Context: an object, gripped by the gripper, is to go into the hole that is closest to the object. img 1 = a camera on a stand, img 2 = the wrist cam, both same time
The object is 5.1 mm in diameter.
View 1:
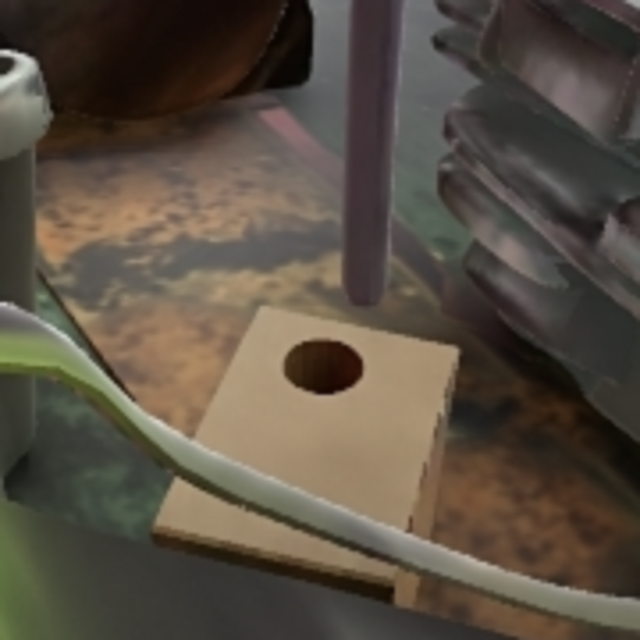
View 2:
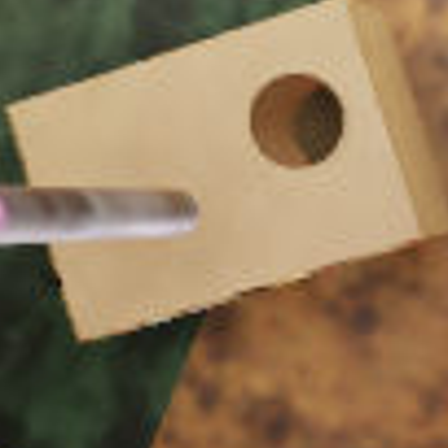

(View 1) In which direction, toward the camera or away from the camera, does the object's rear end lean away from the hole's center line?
Toward
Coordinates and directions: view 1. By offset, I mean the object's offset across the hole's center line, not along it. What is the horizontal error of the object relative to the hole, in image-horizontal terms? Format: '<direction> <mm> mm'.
right 4 mm
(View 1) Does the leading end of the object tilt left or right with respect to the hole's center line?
Right
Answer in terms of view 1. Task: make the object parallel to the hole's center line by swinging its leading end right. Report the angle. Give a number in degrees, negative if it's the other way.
-3.3
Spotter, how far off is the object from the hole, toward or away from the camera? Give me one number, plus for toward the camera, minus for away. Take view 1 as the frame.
+13 mm
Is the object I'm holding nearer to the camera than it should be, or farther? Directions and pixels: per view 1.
It's nearer than it should be.
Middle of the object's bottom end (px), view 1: x=364, y=294
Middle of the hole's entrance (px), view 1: x=323, y=366
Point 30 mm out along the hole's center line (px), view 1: x=337, y=174
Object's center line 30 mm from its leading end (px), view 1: x=374, y=60
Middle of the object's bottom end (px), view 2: x=179, y=212
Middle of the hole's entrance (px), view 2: x=296, y=120
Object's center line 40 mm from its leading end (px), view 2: x=47, y=214
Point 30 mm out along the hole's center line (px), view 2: x=251, y=113
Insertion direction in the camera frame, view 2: [0.25, 0.06, 0.97]
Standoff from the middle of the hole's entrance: 23 mm
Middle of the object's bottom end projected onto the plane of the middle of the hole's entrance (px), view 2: x=219, y=209
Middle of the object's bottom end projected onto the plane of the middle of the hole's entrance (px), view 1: x=352, y=436
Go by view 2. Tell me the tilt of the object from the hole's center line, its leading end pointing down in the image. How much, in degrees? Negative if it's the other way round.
0.5
